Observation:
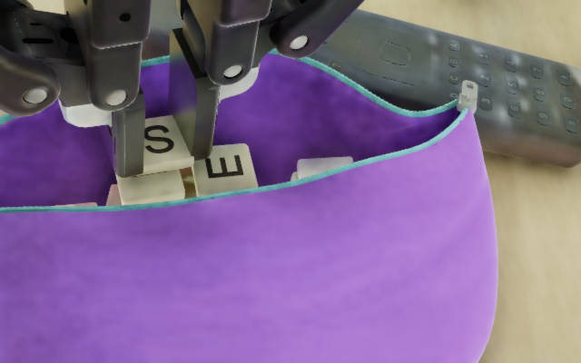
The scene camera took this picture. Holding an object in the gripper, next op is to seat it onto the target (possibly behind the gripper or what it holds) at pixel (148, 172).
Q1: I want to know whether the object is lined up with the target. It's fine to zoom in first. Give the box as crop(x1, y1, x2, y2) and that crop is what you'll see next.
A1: crop(100, 80, 240, 220)
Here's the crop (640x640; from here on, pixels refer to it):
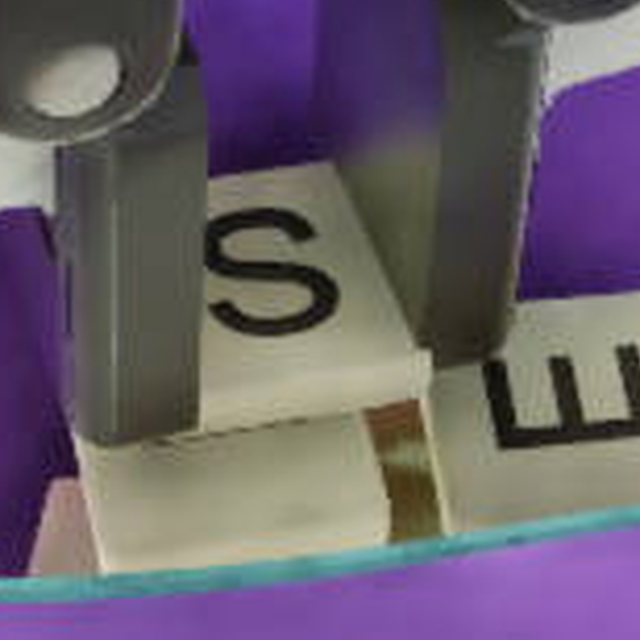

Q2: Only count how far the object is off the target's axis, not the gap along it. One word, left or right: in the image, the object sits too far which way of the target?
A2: right

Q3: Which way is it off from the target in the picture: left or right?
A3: Right

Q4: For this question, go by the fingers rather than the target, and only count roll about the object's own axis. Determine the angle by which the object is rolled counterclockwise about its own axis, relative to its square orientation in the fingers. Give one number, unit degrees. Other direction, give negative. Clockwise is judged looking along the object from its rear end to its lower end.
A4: -5

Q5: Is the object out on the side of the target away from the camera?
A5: Yes

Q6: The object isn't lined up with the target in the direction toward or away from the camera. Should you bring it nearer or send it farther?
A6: Nearer

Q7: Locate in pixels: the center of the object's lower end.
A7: (264, 317)

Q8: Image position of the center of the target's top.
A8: (223, 423)

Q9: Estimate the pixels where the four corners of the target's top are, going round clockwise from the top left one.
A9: (55, 337), (334, 296), (395, 512), (103, 561)

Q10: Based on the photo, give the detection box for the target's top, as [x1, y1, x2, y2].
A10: [55, 296, 395, 561]

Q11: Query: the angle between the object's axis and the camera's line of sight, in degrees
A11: 40°

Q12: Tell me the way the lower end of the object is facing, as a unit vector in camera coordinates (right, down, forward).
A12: [-0.14, 0.61, 0.78]

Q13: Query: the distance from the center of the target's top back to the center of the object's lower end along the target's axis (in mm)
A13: 2.3 mm

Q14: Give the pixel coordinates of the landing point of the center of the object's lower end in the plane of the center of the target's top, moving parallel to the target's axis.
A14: (265, 339)
